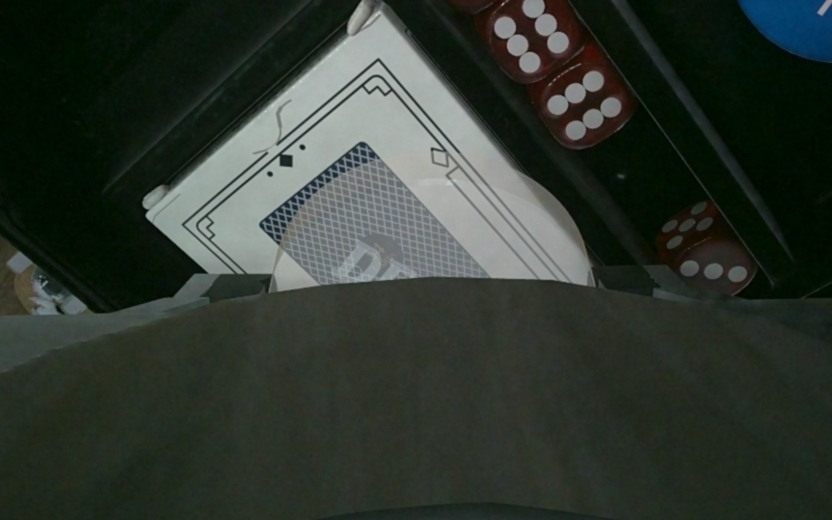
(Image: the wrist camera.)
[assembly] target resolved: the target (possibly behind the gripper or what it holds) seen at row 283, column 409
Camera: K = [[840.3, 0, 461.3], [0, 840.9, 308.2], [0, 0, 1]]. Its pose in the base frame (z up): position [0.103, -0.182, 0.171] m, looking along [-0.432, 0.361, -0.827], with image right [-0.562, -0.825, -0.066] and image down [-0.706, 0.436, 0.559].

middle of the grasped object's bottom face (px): (432, 288)
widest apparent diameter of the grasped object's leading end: 314 px
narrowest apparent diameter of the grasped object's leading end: 247 px
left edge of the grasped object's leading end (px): (274, 269)
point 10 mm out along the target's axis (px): (403, 311)
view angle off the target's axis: 33°
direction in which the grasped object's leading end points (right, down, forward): [-0.04, -0.64, 0.77]
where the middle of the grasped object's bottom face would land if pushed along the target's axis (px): (435, 272)

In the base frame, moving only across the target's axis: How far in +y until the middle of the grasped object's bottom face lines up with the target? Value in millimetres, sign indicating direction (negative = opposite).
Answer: 6

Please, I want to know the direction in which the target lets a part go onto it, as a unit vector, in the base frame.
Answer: [0.00, 0.00, -1.00]

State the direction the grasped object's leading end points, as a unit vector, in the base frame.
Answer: [0.14, 0.04, -0.99]

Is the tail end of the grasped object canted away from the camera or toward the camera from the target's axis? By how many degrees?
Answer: 4° away

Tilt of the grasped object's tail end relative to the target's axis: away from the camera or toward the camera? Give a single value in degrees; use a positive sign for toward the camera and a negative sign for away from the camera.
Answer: -4

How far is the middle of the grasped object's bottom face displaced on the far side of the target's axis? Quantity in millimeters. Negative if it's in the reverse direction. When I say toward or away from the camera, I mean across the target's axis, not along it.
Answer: -4

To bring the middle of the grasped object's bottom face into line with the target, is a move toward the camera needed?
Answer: no

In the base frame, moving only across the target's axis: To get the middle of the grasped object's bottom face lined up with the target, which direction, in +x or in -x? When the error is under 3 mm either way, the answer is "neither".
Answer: neither

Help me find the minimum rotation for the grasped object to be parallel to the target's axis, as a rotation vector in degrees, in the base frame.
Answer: [-2, 8, 0]

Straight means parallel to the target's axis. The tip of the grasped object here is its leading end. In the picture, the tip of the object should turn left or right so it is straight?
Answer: right

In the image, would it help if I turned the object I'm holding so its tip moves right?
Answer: Yes
